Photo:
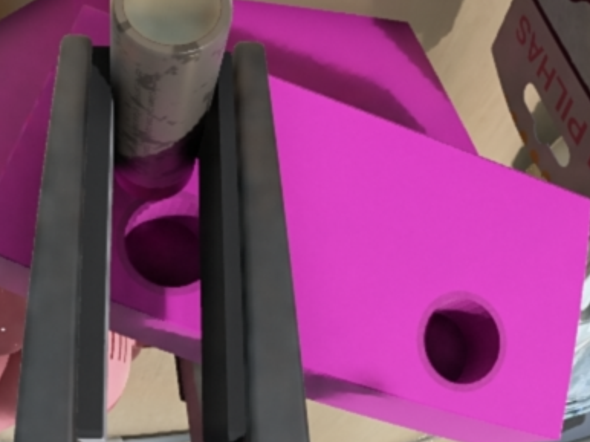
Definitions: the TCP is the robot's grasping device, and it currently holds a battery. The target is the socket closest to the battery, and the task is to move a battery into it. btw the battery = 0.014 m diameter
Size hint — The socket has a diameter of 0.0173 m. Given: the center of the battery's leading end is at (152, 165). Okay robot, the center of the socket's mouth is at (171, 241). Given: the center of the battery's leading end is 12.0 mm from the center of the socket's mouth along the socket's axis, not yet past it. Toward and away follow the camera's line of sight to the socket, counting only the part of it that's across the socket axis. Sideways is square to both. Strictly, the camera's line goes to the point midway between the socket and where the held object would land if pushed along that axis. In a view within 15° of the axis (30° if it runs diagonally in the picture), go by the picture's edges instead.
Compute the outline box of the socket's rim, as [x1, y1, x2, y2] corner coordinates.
[124, 196, 218, 287]
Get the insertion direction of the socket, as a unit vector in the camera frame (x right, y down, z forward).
[-0.16, 0.47, 0.87]
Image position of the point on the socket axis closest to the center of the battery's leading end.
(181, 222)
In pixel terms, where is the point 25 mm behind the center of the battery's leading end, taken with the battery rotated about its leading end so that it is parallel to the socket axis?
(173, 103)
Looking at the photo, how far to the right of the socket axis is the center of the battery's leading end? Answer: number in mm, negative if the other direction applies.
-8.4
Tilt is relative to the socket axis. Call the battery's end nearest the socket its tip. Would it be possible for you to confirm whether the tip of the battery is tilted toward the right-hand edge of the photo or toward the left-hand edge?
It is tilted toward the right-hand edge.
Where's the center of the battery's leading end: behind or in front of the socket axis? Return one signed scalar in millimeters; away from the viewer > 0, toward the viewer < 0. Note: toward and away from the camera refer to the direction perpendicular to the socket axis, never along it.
7.5
